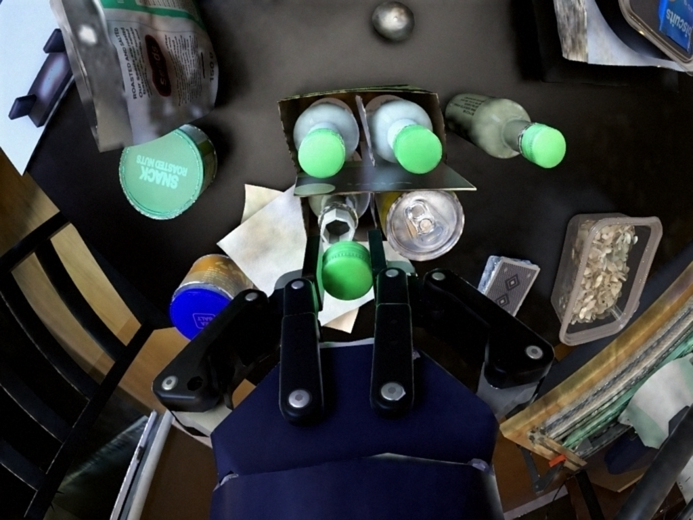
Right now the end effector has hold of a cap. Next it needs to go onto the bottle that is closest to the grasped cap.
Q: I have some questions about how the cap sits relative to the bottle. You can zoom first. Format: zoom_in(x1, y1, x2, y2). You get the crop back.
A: zoom_in(300, 200, 400, 300)
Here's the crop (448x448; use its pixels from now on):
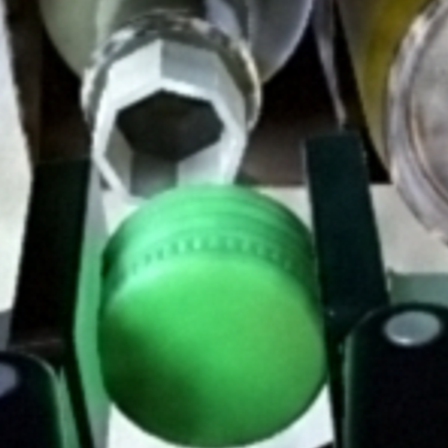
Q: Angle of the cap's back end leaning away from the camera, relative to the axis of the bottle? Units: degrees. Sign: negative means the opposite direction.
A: 0
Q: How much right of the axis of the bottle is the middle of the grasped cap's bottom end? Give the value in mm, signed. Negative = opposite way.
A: 5.3
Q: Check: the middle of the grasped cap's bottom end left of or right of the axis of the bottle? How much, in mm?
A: right, 5.3 mm
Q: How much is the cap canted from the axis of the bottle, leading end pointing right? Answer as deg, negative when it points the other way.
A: 0
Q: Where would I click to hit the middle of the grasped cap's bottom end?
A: (211, 277)
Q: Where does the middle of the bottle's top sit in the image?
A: (169, 147)
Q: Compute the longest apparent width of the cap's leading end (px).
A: 224 px
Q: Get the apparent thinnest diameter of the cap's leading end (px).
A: 193 px
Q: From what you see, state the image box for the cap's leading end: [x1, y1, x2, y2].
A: [100, 177, 324, 370]
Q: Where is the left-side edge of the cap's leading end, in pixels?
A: (99, 277)
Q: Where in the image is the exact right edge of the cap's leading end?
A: (324, 278)
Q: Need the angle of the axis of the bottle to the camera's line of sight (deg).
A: 25°
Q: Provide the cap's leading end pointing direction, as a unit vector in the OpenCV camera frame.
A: [-0.01, -0.50, 0.87]
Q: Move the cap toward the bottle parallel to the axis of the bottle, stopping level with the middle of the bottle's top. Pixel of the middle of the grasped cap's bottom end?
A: (209, 146)
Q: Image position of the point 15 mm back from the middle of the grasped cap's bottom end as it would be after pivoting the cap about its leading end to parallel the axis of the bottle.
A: (213, 349)
